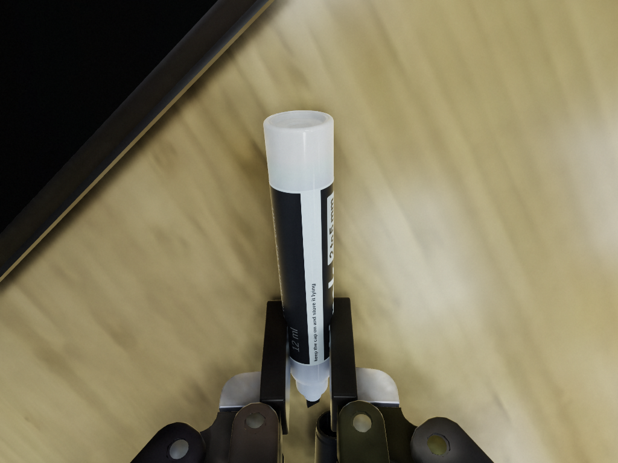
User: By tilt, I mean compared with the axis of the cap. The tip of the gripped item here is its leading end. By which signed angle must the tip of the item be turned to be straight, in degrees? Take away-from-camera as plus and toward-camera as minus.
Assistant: -11°

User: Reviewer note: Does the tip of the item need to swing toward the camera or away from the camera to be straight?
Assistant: The tip needs to swing 11° toward the camera.

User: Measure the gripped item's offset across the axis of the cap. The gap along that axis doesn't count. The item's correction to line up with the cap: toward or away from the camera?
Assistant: Toward

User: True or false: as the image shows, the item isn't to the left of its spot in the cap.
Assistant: False
